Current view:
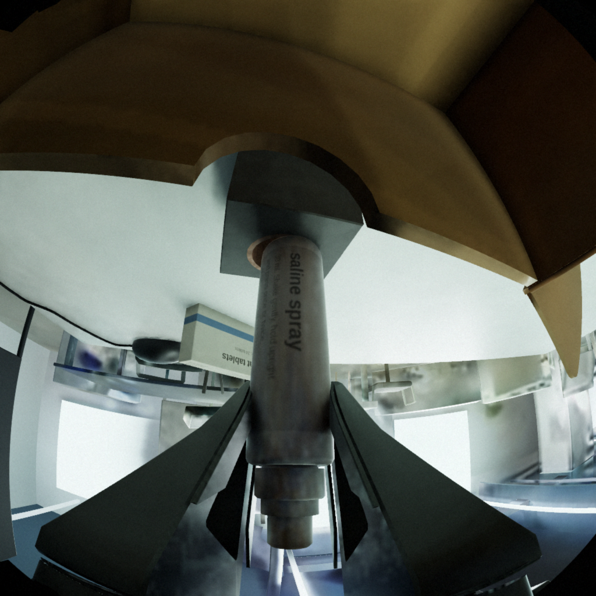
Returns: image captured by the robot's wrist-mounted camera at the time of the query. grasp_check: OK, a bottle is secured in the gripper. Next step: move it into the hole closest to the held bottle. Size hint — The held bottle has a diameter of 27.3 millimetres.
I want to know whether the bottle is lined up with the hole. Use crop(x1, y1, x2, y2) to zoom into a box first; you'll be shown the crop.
crop(120, 140, 450, 470)
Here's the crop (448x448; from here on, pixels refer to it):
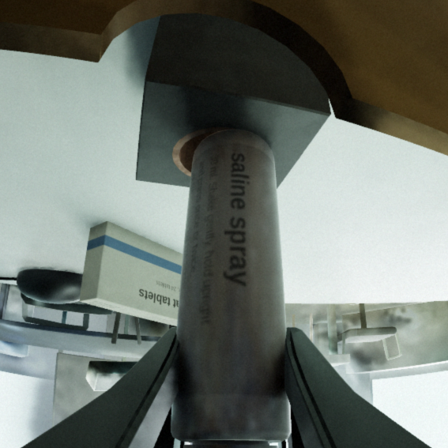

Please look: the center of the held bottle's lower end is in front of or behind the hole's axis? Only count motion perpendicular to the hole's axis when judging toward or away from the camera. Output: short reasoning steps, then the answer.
Leading end at (233, 156), hole at (221, 158)
Gap along the axis ≈ 2.2 mm
Pushed straight in, it lands at (233, 151)
Its miss has a component of 7.2 px toward the viewer
Scale that way ≈ 1.64 px/mm
Offset = 7.2 / 1.64 = 4.4 mm
Answer: in front

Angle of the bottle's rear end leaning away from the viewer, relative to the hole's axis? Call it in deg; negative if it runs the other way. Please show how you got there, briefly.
If it were straight, the bottle would be seen about 55° from end-on
It's seen about 45° from end-on
Its rear end leans 55 - 45 = 10° toward the viewer, so its leading end points away from the viewer
Answer: -10

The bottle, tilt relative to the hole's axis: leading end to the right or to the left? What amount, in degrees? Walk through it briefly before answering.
Leading end at (233, 156)
50 mm back along its center line: (231, 291)
If it were straight, that would be at (231, 302)
The difference has a component of 0.5 px to the left
At about 3.63 px/mm, that's 0.5 / 3.63 = 0.1 mm
Its rear end leans asin(0.1 / 50) = 0° that way
Answer: 0°

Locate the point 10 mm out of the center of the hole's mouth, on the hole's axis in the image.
(220, 182)

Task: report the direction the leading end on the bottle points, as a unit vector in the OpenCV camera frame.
[0.00, -0.80, 0.60]

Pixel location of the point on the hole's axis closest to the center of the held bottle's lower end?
(221, 163)
